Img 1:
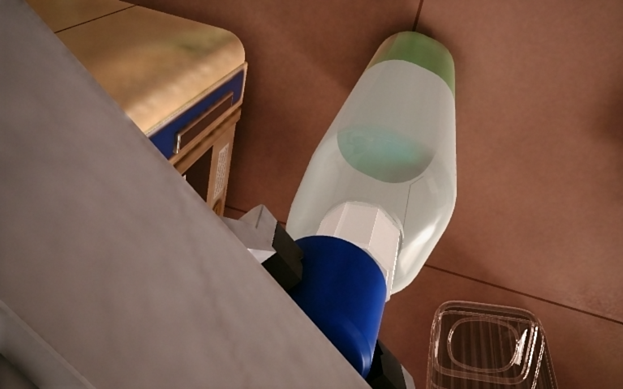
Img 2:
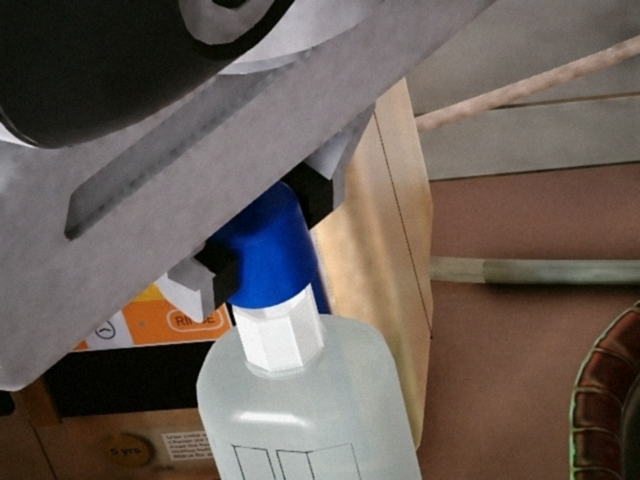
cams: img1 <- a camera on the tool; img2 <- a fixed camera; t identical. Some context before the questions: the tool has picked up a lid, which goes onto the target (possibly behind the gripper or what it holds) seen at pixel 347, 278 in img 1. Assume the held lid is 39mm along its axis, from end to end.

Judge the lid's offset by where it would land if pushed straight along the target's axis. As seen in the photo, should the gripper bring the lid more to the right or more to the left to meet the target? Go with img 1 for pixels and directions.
It should bring it more to the right.
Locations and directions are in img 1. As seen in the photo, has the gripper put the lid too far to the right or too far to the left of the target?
It has put it too far to the left.
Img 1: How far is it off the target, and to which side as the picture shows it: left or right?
4.0 mm to the left
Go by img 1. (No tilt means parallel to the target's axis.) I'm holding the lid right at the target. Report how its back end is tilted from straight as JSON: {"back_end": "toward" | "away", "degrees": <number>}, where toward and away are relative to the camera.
{"back_end": "away", "degrees": 4}
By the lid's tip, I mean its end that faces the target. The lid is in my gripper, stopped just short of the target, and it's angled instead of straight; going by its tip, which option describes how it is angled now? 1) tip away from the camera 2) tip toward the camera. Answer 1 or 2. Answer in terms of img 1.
2
